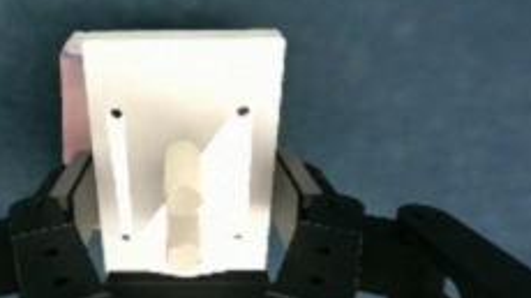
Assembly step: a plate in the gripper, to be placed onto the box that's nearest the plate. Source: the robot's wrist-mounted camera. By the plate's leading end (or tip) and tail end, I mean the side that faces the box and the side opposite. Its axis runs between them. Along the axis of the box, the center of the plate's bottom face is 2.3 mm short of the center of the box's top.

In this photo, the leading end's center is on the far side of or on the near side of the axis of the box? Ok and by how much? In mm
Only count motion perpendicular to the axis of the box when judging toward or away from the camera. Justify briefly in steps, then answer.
Leading end at (184, 165), box at (135, 156)
Gap along the axis ≈ 2.3 mm
Pushed straight on, it lands at (184, 162)
Its miss has a component of 2.0 px to the far side
Scale that way ≈ 2.37 px/mm
Offset = 2.0 / 2.37 = 0.8 mm
So: far side, 0.8 mm

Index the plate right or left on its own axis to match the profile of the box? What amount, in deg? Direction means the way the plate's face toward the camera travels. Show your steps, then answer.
Across its leading end, its midline runs from (100, 166) to (267, 164)
Matched to the box, that would run from (100, 159) to (266, 171)
So it's rolled about 6° left
So: right, 6°

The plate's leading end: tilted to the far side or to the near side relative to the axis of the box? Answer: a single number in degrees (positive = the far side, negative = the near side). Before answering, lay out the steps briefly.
If it were straight, the plate would be seen about 34° from end-on
It's seen about 33° from end-on
Its tail end leans 34 - 33 = 1° to the near side, so its leading end points to the far side
So: 1

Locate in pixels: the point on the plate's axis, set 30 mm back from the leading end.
(185, 222)

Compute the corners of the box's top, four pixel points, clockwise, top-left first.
(59, 52), (221, 65), (198, 240), (64, 230)

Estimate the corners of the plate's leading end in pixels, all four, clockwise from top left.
(87, 31), (278, 28), (259, 269), (111, 271)

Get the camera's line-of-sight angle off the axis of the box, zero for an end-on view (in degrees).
33°

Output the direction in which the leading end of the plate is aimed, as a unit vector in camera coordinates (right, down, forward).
[0.00, -0.41, 0.91]

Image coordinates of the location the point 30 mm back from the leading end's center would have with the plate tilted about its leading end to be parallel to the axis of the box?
(184, 223)
